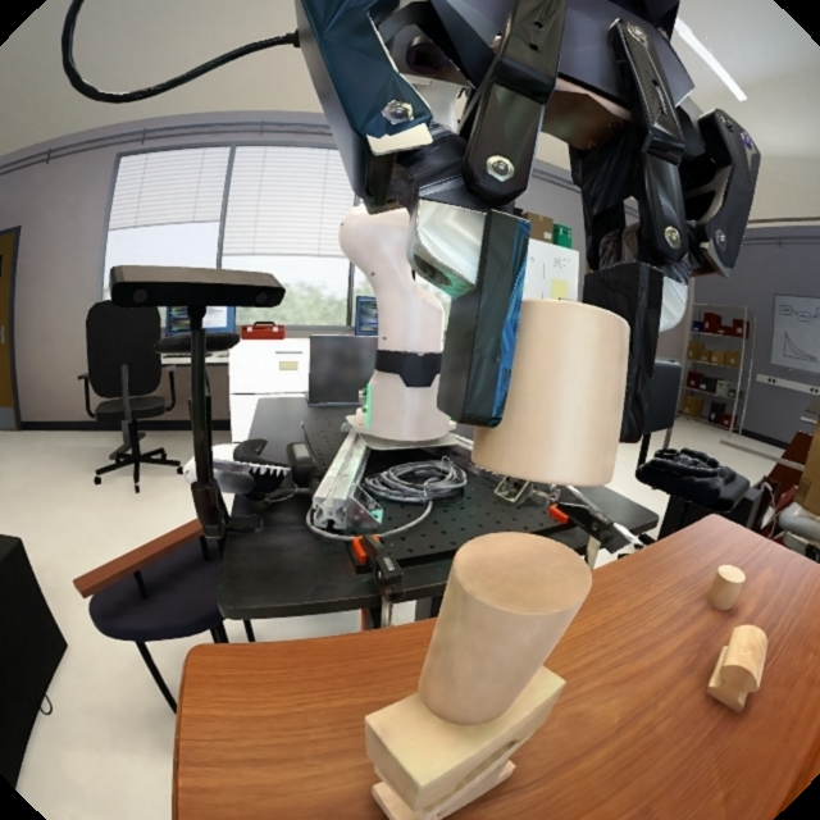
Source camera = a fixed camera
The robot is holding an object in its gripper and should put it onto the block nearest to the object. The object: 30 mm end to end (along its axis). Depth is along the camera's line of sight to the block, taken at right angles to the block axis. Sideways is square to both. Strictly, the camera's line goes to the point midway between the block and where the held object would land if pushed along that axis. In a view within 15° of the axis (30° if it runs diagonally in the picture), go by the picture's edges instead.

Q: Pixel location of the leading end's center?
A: [541, 470]
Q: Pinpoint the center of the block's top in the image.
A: [524, 565]
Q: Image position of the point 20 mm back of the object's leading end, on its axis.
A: [555, 369]
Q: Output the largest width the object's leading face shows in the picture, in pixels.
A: 142
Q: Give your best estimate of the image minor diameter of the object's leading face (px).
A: 22
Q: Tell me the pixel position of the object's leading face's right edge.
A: [611, 480]
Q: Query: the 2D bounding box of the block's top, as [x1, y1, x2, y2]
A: [453, 530, 593, 612]
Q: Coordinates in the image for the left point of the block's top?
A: [455, 551]
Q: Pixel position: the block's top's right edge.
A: [593, 577]
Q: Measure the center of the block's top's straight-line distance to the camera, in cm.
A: 8.6 cm
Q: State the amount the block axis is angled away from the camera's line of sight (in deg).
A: 56
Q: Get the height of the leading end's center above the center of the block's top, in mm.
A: 22
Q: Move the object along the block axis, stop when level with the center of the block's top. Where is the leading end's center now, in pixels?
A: [523, 563]
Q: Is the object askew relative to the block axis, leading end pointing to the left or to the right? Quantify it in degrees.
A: 0 degrees
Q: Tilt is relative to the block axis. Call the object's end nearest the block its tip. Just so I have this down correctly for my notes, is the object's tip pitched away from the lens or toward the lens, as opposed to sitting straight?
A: Toward
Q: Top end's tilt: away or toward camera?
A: away
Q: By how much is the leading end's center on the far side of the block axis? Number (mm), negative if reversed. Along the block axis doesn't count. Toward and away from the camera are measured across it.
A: 1
